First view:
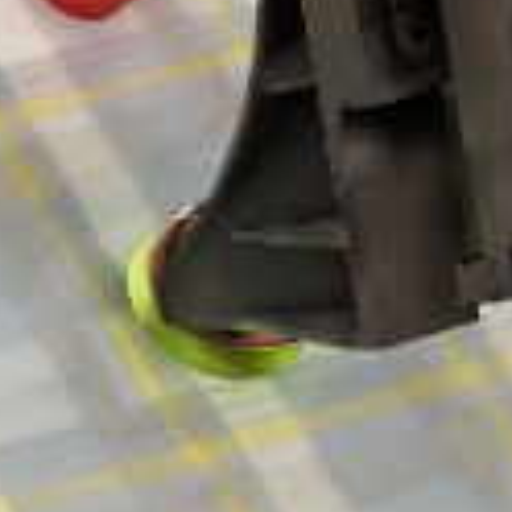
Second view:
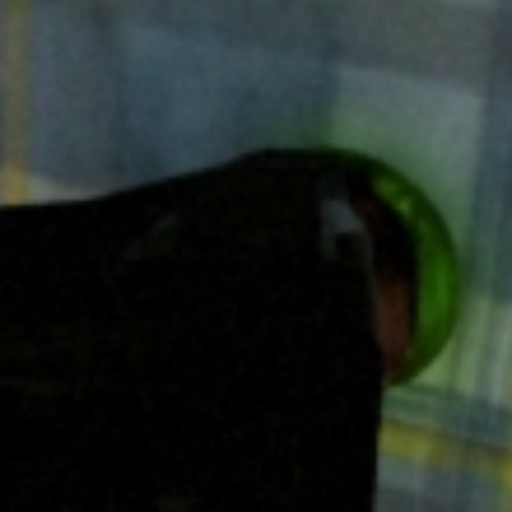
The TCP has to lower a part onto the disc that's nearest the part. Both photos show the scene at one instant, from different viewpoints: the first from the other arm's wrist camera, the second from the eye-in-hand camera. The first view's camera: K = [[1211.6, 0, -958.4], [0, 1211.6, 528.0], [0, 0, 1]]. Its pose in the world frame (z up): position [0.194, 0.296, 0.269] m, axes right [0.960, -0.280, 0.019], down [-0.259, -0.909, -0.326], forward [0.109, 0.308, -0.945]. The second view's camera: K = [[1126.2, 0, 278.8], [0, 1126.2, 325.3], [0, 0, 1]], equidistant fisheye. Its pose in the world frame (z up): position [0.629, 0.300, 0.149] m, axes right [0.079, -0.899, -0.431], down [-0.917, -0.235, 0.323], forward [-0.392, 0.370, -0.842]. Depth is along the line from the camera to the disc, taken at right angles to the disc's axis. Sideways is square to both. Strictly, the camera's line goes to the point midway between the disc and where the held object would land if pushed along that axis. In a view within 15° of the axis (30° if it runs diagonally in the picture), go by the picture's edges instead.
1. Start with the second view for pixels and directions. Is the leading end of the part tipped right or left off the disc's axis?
left
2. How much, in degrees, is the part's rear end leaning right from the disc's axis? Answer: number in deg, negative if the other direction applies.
4.3
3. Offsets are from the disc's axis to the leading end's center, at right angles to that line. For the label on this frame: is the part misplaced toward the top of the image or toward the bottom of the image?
Top
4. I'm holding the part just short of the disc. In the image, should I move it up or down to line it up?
down
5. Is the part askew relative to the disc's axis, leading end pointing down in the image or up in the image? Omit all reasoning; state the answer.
up
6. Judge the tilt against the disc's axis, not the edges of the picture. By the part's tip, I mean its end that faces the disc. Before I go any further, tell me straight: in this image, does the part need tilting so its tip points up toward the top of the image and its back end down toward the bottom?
No
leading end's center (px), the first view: (241, 275)
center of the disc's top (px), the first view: (226, 293)
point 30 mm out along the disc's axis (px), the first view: (339, 233)
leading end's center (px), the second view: (298, 277)
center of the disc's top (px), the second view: (322, 280)
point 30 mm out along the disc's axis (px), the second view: (242, 339)
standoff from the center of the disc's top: 5 mm
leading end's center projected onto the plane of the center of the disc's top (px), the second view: (309, 269)
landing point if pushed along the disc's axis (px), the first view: (225, 284)
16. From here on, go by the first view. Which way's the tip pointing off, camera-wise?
Away from the camera.
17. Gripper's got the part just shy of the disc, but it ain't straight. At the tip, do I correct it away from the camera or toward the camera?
Toward
